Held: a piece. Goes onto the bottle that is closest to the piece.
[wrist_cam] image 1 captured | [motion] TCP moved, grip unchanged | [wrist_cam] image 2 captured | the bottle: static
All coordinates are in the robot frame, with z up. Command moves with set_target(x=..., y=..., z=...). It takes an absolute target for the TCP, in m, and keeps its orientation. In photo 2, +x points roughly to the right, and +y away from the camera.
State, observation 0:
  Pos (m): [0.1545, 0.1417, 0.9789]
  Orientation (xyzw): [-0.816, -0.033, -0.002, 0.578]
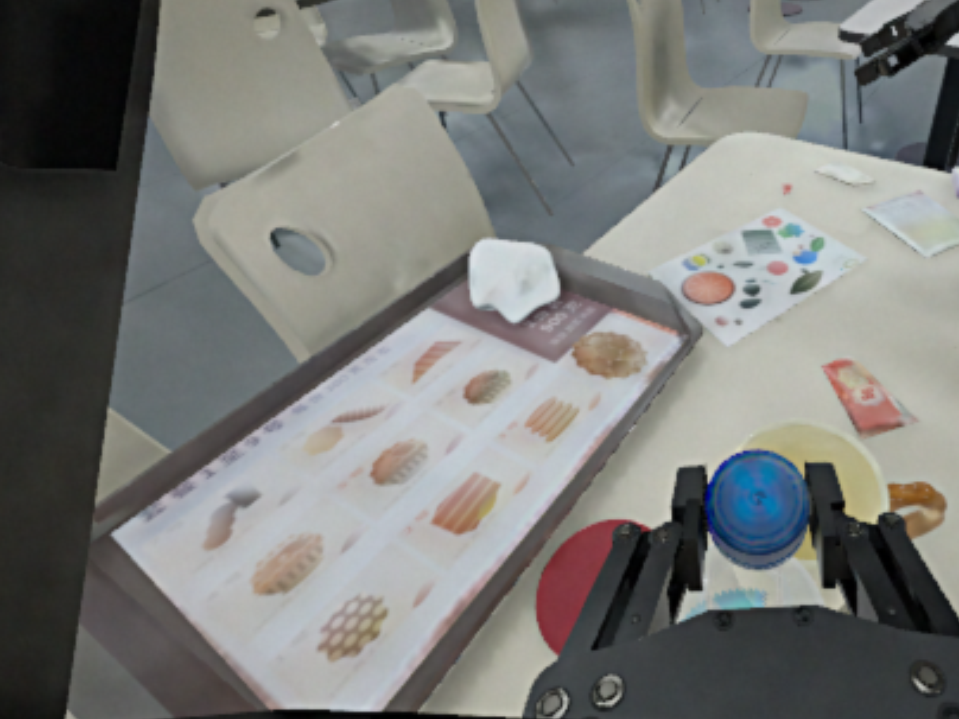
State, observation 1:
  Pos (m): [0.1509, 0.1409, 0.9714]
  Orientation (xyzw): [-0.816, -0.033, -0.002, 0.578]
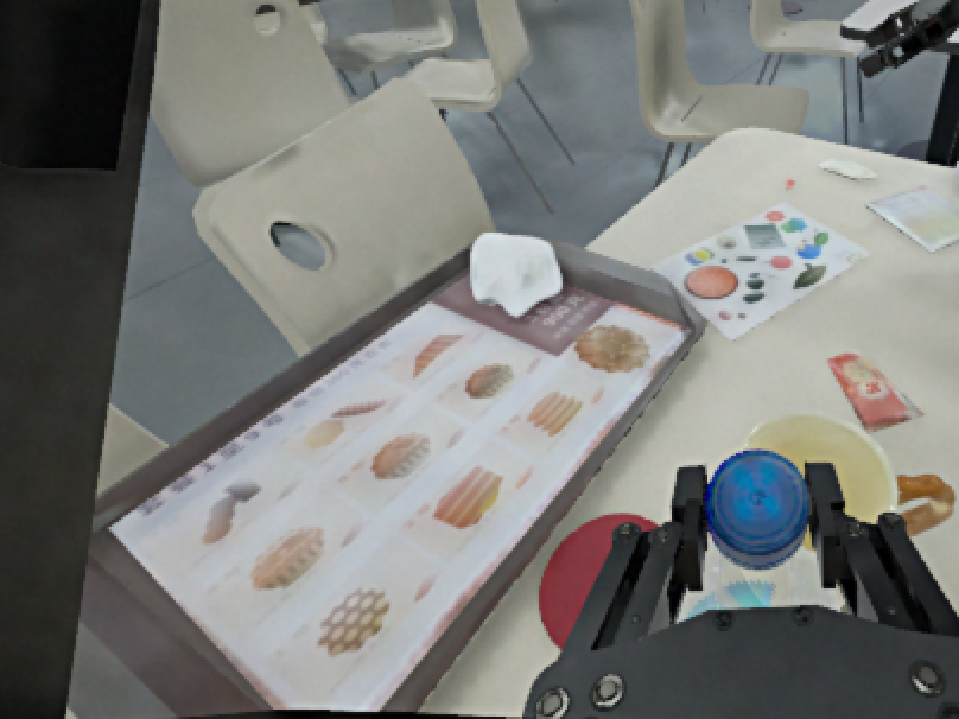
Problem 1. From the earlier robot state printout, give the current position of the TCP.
[0.1509, 0.1409, 0.9714]
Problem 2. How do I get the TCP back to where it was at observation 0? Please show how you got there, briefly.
Now at [0.1509, 0.1409, 0.9714]
Move by [0.0036, 0.0008, 0.0075]
x: 0.1509 + 0.0036 = 0.1545
y: 0.1409 + 0.0008 = 0.1417
z: 0.9714 + 0.0075 = 0.9789
Answer: set_target(x=0.1545, y=0.1417, z=0.9789)
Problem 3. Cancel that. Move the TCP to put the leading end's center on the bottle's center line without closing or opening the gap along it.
set_target(x=0.1512, y=0.1295, z=0.9714)
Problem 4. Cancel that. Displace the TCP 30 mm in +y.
set_target(x=0.1509, y=0.1709, z=0.9714)
